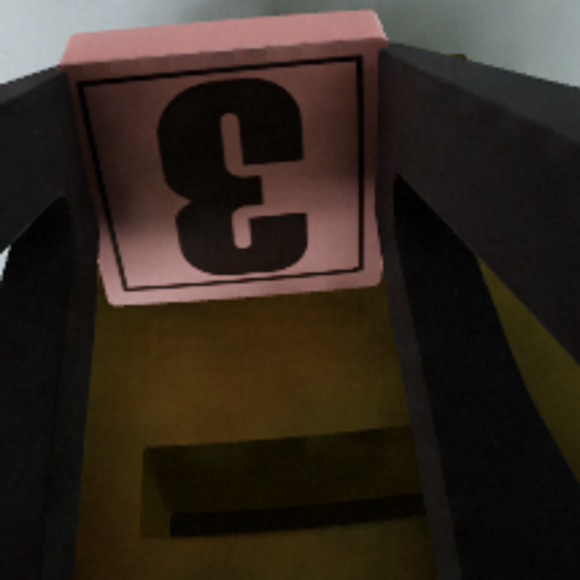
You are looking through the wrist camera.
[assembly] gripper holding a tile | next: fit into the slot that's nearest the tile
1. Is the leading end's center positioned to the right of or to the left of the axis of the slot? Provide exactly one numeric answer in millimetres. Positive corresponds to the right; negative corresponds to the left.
-4.1
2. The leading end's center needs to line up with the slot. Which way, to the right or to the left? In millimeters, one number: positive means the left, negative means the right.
-4.1
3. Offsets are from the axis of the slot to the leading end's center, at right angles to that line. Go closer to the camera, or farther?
Closer.
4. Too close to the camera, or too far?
Too far.
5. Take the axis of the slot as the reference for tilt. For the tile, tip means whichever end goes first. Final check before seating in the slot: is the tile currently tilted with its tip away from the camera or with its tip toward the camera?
It is tilted with its tip 6° toward the camera.
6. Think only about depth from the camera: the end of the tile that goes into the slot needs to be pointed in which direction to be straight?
Away from the camera
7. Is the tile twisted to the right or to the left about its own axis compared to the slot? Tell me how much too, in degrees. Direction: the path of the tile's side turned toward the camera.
Right, 1°
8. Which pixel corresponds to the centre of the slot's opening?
(306, 481)
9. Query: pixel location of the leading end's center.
(243, 277)
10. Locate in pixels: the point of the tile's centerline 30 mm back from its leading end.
(220, 34)
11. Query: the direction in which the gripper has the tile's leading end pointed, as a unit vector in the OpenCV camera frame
[0.07, 0.84, 0.54]
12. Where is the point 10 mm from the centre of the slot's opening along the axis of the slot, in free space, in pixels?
(302, 434)
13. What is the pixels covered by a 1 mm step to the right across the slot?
9.8
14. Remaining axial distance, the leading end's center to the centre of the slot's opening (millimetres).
8.0 mm
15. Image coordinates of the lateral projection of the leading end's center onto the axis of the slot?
(303, 445)
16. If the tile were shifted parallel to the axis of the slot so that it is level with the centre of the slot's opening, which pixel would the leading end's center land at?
(249, 320)
